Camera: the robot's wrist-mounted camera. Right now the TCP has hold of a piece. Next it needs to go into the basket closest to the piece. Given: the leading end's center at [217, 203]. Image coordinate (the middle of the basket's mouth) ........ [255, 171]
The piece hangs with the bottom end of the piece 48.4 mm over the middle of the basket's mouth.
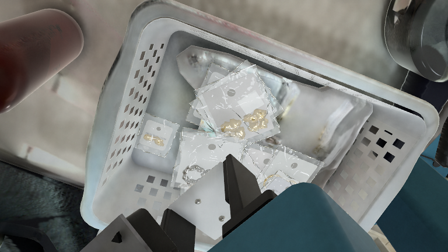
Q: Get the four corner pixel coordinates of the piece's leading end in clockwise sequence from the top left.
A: [167, 206], [220, 161], [266, 199], [215, 239]
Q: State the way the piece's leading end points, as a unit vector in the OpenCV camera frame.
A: [-0.08, -0.45, 0.89]
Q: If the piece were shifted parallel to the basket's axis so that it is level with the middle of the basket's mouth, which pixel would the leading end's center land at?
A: [213, 162]
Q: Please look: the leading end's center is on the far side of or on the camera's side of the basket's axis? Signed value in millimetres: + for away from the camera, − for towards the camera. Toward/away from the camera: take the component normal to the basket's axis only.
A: -16
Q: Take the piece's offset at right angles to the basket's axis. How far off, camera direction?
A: 16 mm too close to the camera.
